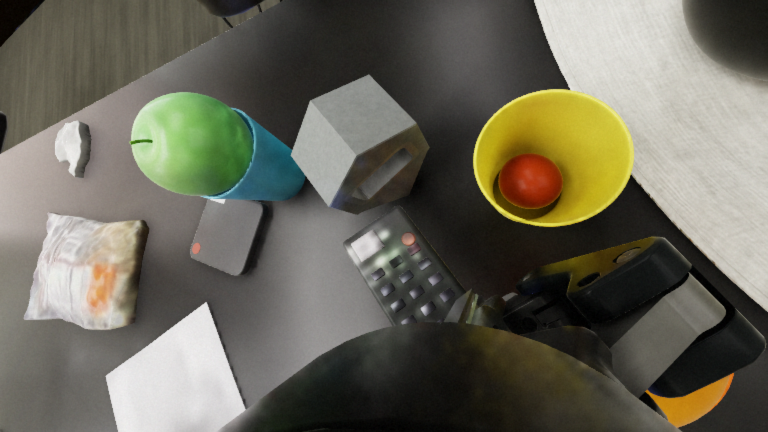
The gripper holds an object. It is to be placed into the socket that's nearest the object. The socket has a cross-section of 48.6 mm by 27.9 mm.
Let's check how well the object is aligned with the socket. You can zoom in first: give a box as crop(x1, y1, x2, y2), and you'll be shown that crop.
crop(190, 90, 480, 380)
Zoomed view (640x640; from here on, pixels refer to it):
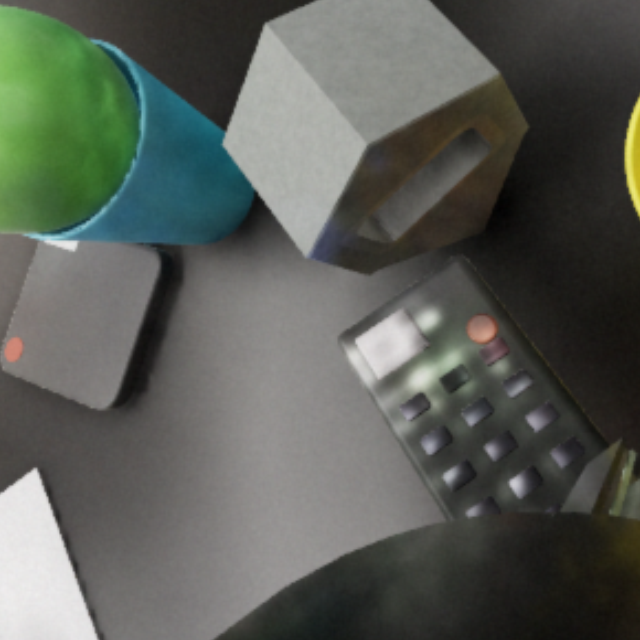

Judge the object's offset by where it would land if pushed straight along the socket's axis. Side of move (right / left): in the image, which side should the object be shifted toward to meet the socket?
Right

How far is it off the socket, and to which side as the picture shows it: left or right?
27.0 mm to the left

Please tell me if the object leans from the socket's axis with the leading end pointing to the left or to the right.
right

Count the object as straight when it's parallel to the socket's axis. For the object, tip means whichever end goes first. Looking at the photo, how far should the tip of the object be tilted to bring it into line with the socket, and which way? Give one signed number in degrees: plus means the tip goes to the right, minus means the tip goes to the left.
-2.7°

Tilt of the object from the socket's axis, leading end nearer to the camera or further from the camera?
further

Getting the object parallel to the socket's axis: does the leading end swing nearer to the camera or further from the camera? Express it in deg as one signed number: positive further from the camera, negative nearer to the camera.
-5.9

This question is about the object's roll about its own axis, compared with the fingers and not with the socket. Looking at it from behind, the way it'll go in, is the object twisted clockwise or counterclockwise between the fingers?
clockwise

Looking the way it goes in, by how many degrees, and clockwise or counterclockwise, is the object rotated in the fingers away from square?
It's rotated 8.6° clockwise away from square.

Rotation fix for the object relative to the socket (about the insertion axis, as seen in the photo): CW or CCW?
CCW

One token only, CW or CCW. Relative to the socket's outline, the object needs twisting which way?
CCW
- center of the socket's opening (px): (426, 189)
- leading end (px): (405, 303)
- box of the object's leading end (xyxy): [337, 251, 469, 349]
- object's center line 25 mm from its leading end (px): (451, 369)
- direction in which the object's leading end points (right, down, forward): [-0.54, -0.74, 0.40]
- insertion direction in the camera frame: [-0.60, -0.74, 0.30]
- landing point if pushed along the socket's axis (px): (358, 241)
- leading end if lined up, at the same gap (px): (476, 247)
